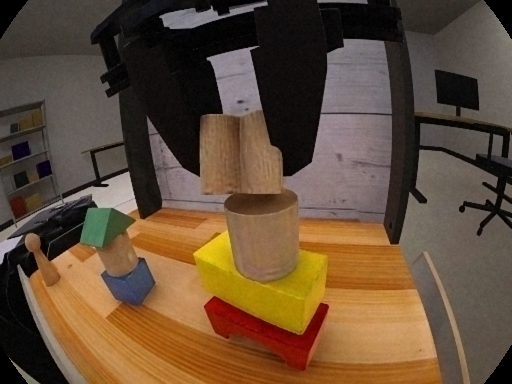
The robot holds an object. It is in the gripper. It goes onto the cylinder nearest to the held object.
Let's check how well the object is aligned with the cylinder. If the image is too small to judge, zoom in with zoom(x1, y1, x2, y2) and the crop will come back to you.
zoom(150, 70, 320, 240)
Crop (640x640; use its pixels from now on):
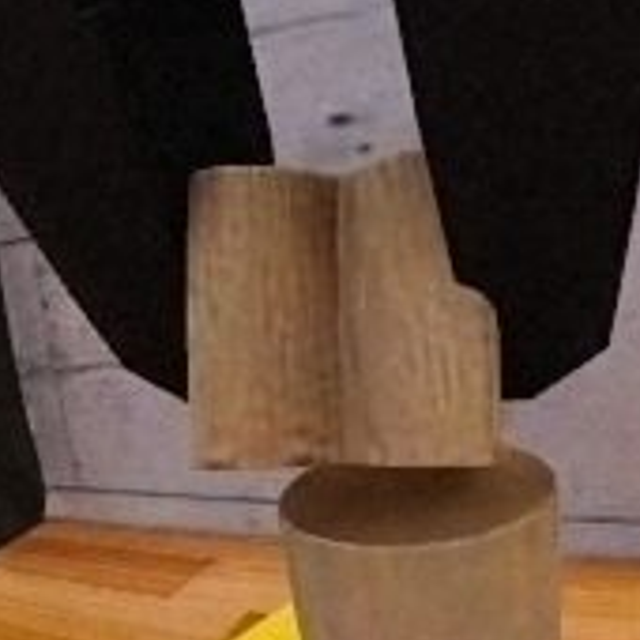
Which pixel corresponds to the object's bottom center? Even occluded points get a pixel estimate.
[359, 458]
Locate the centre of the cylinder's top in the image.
[416, 483]
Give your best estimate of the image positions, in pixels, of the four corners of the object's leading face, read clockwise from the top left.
[178, 472], [264, 453], [494, 448], [503, 466]
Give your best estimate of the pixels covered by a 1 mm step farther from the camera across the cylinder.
3.6
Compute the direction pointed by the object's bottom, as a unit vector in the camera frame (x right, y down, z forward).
[0.03, 1.00, 0.06]
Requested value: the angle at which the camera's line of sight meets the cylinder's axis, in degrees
69 degrees
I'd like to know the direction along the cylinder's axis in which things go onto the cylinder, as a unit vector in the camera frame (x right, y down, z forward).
[0.10, 0.94, 0.33]
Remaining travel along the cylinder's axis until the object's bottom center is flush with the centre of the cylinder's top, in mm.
5.3 mm
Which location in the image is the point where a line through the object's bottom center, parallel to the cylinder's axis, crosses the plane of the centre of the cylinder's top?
[366, 512]
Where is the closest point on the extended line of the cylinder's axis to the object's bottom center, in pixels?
[412, 433]
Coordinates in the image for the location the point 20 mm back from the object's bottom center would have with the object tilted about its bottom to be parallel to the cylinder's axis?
[334, 239]
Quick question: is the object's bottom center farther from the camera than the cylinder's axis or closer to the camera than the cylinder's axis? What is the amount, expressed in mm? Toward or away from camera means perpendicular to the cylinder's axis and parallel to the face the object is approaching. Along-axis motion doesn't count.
closer, 5.9 mm
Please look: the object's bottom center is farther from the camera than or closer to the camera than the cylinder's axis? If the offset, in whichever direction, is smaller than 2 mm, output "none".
closer
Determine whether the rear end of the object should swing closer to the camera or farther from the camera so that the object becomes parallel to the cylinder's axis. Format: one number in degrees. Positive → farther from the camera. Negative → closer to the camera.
-16
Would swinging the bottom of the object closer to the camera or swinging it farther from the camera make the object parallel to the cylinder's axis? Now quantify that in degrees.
farther, 16 degrees
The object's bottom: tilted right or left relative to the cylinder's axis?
left
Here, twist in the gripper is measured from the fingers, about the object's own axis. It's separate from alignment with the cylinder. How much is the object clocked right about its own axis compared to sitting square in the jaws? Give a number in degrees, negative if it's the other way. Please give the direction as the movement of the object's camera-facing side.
10
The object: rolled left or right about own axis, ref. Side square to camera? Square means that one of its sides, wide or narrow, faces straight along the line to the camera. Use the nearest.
left
